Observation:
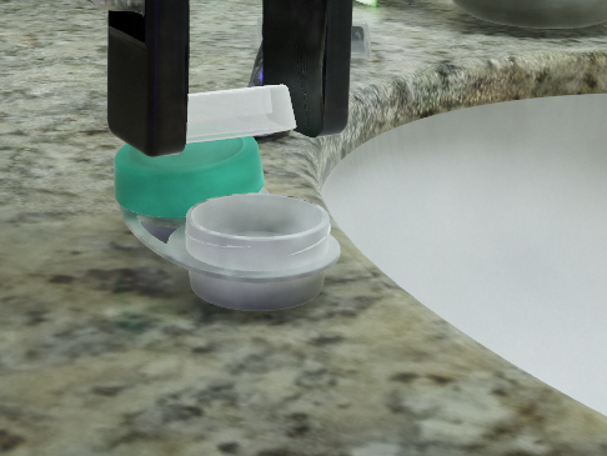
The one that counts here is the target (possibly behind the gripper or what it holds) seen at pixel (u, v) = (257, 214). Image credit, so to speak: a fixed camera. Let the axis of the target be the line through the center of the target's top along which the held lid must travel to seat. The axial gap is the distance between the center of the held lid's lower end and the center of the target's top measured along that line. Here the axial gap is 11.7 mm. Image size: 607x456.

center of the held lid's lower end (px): [216, 137]
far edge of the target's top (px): [256, 192]
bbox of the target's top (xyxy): [187, 192, 329, 238]
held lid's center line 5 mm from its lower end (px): [213, 111]
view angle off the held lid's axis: 88°
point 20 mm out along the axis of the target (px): [259, 111]
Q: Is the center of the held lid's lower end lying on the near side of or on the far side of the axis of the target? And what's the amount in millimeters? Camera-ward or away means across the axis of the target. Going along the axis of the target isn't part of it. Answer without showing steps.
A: far side, 11.8 mm
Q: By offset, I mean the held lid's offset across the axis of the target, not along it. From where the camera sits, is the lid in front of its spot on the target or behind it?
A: behind
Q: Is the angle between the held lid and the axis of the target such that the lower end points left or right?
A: right
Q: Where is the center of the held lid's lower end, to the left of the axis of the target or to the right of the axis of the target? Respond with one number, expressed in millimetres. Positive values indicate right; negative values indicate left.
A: -8.2
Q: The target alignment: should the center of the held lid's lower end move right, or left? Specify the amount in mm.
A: right, 8.2 mm
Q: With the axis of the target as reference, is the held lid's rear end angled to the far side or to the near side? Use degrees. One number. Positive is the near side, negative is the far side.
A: -13
